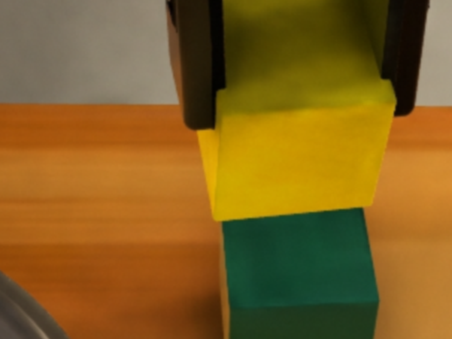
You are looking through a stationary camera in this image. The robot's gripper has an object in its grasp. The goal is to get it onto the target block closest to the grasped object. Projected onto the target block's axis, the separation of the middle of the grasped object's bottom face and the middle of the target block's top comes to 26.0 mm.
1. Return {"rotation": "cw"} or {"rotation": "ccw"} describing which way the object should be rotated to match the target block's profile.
{"rotation": "cw"}
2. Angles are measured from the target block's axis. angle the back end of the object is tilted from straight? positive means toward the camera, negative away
+5.8°
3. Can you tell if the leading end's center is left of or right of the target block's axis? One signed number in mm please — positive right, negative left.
-4.6
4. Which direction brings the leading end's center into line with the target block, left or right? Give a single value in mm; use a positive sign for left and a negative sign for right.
-4.6
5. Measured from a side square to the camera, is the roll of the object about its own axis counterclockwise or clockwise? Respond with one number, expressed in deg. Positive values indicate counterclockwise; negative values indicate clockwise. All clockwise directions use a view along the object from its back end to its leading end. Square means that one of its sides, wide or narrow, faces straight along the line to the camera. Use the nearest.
16.4
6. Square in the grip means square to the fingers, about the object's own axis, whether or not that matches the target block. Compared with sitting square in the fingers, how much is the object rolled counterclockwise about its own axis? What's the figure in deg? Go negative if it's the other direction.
0.4
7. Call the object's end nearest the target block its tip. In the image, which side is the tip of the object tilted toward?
Left
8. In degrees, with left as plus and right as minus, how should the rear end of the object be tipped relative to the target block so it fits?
+3.1°
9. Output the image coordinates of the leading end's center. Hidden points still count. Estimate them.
(279, 152)
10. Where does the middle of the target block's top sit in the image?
(297, 246)
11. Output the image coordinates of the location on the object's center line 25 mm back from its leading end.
(291, 60)
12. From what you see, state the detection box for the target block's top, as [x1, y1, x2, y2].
[219, 189, 381, 309]
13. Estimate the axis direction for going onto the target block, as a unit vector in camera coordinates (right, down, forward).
[-0.02, 0.65, 0.76]
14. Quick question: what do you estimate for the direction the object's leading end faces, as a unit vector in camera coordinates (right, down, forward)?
[-0.06, 0.57, 0.82]
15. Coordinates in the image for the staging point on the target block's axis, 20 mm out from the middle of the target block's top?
(302, 177)
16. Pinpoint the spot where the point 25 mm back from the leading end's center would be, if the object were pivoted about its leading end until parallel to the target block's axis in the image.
(284, 49)
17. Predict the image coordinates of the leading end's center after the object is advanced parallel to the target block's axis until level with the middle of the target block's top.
(274, 243)
